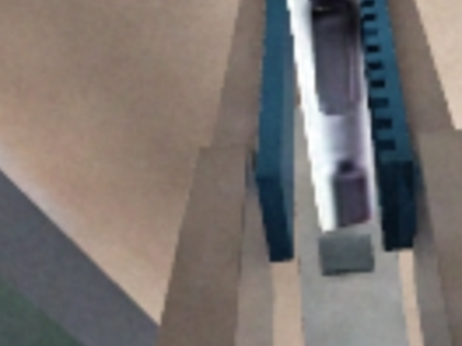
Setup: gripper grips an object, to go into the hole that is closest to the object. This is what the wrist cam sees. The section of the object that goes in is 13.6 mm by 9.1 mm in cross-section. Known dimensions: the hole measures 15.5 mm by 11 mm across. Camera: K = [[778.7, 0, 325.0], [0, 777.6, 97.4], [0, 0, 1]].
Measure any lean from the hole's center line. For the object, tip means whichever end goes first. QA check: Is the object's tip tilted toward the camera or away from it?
The tip is tilted 7° toward the camera.
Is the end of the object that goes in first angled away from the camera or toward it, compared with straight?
toward
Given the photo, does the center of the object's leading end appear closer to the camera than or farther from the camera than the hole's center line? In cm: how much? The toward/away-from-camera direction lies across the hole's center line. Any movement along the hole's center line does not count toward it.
0.07 cm farther
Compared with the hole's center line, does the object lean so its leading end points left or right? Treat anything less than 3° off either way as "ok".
ok
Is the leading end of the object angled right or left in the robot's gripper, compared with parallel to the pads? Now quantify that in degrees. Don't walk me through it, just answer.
0°
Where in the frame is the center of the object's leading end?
(345,213)
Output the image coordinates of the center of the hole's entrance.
(346,255)
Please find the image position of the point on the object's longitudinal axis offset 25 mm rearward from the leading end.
(341,161)
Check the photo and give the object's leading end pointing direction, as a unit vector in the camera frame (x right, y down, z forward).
[0.06, 0.59, 0.80]
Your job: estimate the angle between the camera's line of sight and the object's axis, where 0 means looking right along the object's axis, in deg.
28
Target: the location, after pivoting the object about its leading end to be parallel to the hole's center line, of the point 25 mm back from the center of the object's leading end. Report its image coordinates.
(342,173)
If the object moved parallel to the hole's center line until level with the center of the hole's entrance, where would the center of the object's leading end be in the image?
(348,252)
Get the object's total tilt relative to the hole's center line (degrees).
7
